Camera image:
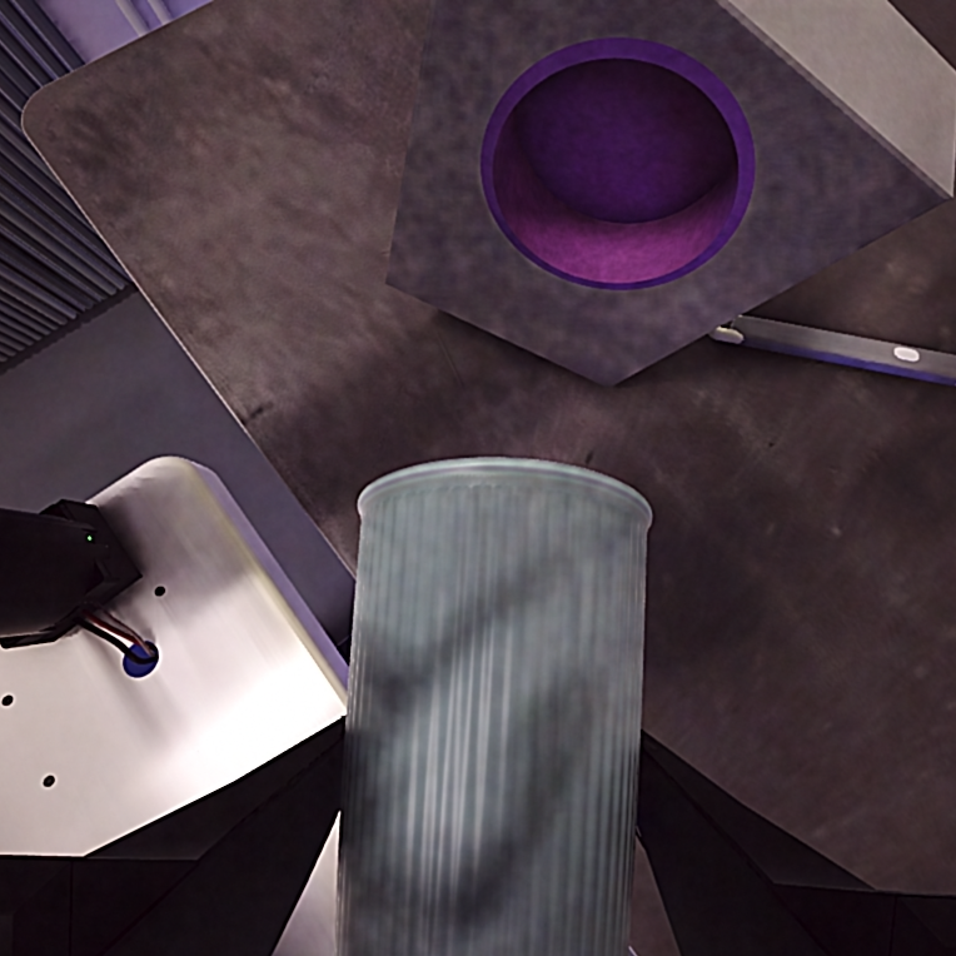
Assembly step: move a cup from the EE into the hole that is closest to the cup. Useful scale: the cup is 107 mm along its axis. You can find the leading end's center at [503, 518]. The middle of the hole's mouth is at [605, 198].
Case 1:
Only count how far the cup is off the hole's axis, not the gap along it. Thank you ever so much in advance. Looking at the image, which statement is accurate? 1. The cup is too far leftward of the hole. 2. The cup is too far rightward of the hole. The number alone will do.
1
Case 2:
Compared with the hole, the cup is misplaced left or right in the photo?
Left
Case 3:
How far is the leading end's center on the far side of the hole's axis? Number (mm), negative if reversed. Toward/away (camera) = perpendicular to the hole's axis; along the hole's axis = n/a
0
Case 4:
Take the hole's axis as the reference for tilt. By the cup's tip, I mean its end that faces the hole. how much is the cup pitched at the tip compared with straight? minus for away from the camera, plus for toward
-12°
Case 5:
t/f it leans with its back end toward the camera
true
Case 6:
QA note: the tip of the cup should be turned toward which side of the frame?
Right
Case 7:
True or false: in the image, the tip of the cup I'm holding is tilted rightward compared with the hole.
False
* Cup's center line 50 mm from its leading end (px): [493, 709]
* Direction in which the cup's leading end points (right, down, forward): [0.04, -0.91, 0.40]
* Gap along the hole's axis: 119 mm
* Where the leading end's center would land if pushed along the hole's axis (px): [595, 196]
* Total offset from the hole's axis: 4 mm
